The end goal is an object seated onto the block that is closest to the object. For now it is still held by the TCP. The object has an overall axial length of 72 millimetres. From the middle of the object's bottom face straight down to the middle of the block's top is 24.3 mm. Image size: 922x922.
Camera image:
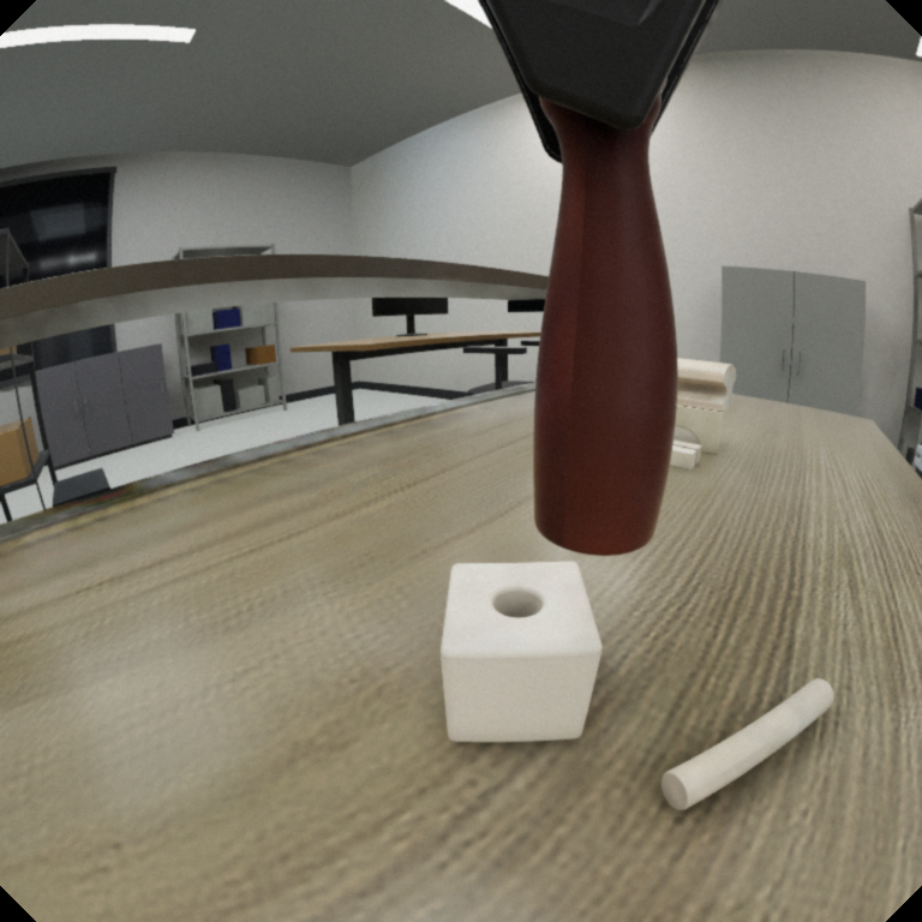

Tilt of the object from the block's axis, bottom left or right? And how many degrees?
1 degree left
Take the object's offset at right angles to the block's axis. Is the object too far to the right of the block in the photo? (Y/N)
Y
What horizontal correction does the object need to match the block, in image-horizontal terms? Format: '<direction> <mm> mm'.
left 12 mm
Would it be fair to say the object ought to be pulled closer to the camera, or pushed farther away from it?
pushed
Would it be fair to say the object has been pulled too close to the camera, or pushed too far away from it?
pulled
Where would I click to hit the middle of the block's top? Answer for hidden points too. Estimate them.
(519, 599)
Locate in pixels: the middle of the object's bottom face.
(594, 527)
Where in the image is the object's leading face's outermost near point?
(597, 559)
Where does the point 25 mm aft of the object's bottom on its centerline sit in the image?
(609, 347)
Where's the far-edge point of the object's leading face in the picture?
(591, 502)
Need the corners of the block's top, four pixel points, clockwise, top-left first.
(451, 561), (577, 558), (607, 647), (438, 651)
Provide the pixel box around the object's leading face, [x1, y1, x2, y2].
[533, 502, 653, 559]
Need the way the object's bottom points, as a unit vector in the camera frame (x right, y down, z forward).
[0.01, 0.95, 0.32]
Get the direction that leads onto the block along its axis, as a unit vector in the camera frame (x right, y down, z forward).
[0.03, 0.95, 0.32]
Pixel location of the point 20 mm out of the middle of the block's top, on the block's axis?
(522, 509)
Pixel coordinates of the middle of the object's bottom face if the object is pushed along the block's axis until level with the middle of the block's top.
(577, 652)
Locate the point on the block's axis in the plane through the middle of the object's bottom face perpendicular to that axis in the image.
(522, 486)
